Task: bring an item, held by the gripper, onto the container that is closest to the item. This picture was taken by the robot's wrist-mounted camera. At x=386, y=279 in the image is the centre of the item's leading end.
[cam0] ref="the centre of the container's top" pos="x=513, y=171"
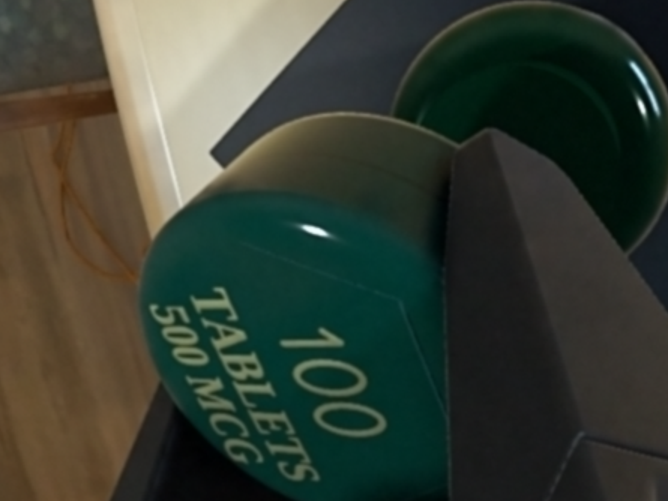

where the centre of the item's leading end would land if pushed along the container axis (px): x=455, y=205
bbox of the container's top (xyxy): [408, 64, 620, 275]
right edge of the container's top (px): x=621, y=173
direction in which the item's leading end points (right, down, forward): [0.38, -0.38, 0.84]
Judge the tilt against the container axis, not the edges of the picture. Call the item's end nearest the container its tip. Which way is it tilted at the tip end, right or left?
right
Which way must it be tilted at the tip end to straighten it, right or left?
left
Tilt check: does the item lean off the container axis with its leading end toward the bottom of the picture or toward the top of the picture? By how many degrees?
up, 21 degrees
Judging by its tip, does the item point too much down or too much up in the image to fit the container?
up
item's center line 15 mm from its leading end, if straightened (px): x=345, y=321
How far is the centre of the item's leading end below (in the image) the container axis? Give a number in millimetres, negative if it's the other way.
5.3
